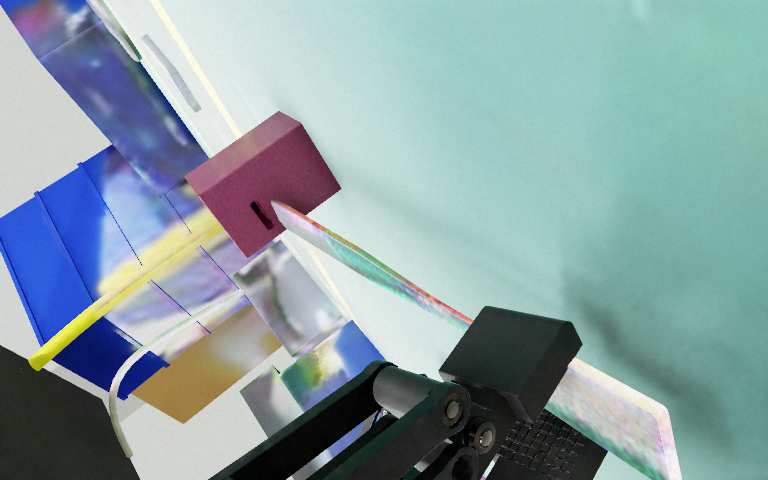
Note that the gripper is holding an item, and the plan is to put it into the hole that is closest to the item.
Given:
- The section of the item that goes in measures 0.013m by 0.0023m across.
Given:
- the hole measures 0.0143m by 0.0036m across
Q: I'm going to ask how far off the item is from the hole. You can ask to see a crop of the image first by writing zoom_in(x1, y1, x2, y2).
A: zoom_in(230, 160, 330, 260)
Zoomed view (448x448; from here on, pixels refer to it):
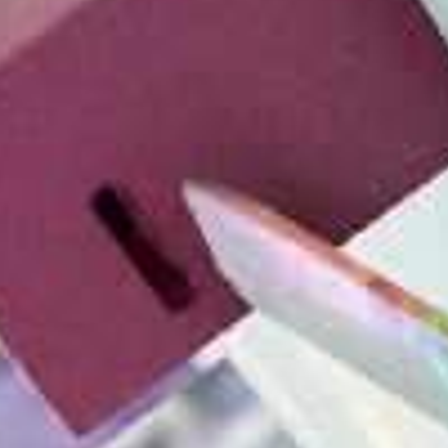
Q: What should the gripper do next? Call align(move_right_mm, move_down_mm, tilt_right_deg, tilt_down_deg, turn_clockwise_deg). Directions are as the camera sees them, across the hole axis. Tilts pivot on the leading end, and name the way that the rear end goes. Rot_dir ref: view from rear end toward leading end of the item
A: align(-5.2, 2.1, -3, 5, -10)
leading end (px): [210, 226]
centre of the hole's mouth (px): [146, 248]
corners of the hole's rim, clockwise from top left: [85, 199], [118, 175], [204, 295], [172, 318]
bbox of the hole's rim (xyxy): [85, 175, 204, 318]
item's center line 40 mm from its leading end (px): [385, 332]
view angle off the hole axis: 24.2 degrees
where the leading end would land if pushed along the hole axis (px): [200, 217]
